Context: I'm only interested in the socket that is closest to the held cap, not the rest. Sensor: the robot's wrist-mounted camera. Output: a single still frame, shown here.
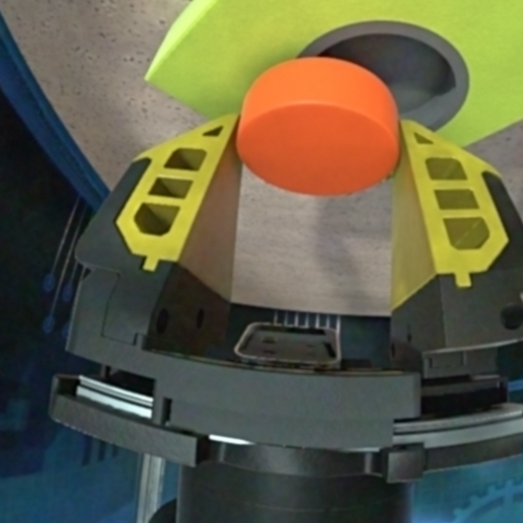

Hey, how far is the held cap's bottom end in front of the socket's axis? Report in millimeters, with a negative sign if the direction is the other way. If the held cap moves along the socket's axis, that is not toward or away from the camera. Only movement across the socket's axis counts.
-5

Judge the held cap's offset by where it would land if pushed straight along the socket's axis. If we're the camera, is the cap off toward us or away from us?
away from us

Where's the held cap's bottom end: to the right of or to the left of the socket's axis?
Left

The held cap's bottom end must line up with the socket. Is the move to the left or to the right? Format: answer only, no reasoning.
Right

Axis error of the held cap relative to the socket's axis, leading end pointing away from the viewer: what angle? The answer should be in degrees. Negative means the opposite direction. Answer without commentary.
1.4
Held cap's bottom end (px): [320, 113]
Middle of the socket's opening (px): [378, 94]
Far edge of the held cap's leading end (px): [322, 155]
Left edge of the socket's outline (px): [301, 91]
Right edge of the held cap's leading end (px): [394, 114]
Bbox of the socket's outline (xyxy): [300, 33, 456, 139]
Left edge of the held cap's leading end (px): [248, 111]
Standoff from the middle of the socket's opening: 5 mm
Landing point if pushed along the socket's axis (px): [321, 102]
